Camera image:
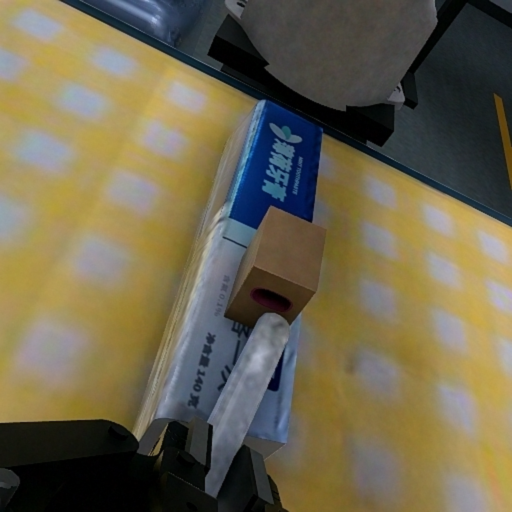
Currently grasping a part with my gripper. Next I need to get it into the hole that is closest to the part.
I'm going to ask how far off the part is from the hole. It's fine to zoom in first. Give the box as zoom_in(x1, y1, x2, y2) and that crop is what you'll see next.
zoom_in(150, 240, 340, 430)
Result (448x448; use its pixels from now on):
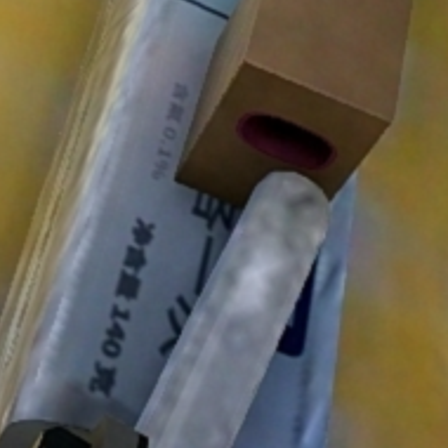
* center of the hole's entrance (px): [286, 141]
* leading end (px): [305, 180]
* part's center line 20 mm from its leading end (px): [258, 272]
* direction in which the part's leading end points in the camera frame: [0.41, -0.68, 0.61]
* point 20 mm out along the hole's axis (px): [264, 235]
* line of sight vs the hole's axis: 50°
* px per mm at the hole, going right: 5.9
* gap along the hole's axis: 1.9 mm
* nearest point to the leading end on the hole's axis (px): [284, 149]
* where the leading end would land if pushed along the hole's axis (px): [307, 172]
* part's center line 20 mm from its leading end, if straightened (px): [285, 275]
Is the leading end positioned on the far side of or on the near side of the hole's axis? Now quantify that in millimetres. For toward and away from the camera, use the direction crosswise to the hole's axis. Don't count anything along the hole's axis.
6.8 mm to the far side
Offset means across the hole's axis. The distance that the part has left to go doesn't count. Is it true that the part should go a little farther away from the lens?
No
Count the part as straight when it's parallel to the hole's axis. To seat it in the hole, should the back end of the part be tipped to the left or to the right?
right
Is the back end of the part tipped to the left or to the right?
left
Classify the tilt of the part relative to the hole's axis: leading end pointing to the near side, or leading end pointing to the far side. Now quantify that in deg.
4° to the near side
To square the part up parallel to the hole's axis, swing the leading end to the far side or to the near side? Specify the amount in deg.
4° to the far side
